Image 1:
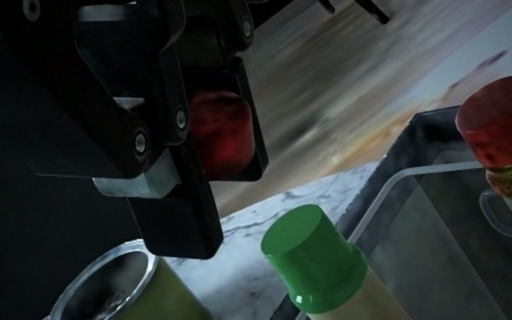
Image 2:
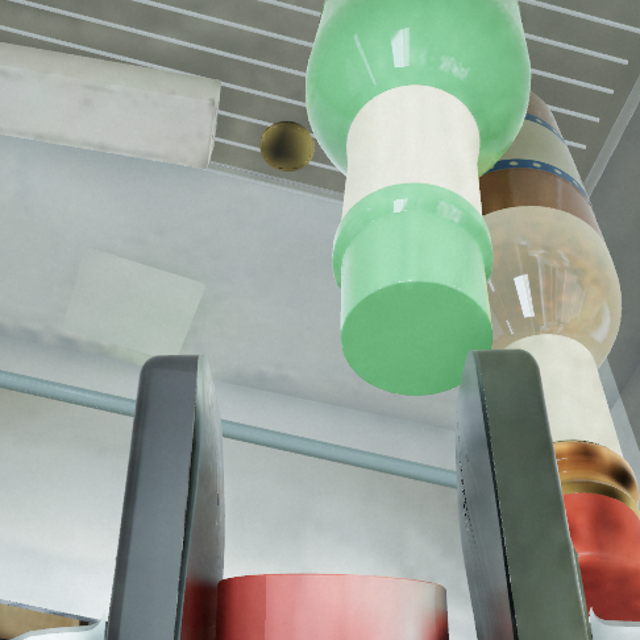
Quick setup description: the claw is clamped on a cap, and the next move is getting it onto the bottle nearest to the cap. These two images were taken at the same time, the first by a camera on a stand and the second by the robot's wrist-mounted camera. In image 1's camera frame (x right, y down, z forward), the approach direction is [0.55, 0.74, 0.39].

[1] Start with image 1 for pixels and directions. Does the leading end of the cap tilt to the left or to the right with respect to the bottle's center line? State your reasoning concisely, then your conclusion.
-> Leading end at (209, 153)
10 mm back along its center line: (204, 123)
If it were straight, that would be at (187, 125)
The difference has a component of 14.4 px to the right
At about 3.82 px/mm, that's 14.4 / 3.82 = 3.8 mm
Its back end leans asin(3.8 / 10) = 22° that way, so its leading end points to the left
Final answer: Left
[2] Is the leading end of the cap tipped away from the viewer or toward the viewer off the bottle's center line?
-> Away
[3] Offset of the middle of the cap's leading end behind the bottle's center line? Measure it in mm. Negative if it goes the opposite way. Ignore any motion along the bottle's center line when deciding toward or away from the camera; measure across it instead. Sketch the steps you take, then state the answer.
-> Image 1: leading end at (209, 153), bottle at (290, 229)
Image 2: leading end at (331, 586), bottle at (415, 341)
Let g be the gap along the axis, d the offset away from image 1's camera, and s the offset to the right in image 1
s ≈ -5.1 mm
In image 1 it looks 29.1 mm out along the axis: 0.89 g + 0.46 d = 29.1
In image 2 it looks -10.8 mm across the axis (right is positive): 0.82 d + 0.58 s = -10.8
Solving: g = 37.6 mm, d = -9.6 mm
Final answer: -9.6
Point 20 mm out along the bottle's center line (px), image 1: (252, 178)
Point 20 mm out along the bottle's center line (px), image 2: (423, 449)
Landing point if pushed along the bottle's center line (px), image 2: (340, 352)
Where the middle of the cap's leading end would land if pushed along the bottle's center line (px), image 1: (285, 252)
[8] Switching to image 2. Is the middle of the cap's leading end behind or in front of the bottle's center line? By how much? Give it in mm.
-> 2.0 mm behind
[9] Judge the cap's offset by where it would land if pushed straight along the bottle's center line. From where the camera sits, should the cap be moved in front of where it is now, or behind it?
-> in front
